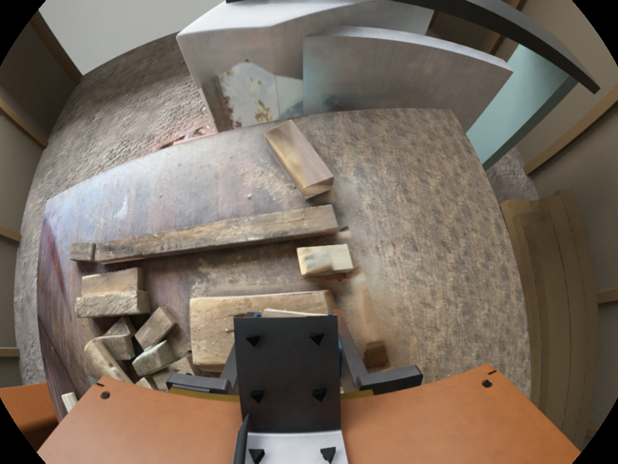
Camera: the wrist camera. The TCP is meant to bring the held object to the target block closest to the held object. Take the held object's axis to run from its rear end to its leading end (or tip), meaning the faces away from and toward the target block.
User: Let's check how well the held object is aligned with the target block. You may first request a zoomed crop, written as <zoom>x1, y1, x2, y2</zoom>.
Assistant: <zoom>90, 104, 450, 464</zoom>
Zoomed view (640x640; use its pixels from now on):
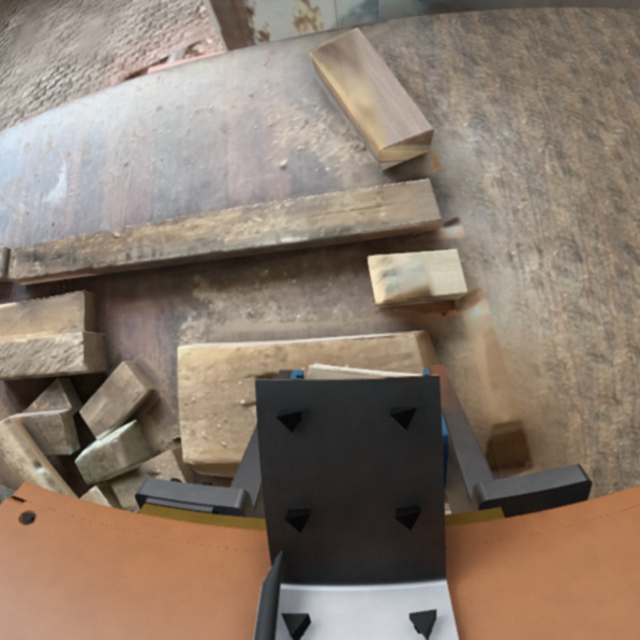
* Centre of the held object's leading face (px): (365, 399)
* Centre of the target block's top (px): (302, 405)
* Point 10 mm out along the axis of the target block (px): (297, 408)
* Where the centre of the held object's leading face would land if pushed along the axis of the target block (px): (366, 395)

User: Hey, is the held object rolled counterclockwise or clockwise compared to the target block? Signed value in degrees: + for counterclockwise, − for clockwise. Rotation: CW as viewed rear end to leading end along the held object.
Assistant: -11

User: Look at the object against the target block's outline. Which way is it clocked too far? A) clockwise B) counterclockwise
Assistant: A

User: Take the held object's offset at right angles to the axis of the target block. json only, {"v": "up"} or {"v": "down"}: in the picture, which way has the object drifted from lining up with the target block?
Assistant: {"v": "up"}

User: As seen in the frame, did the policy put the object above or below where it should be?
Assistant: Above
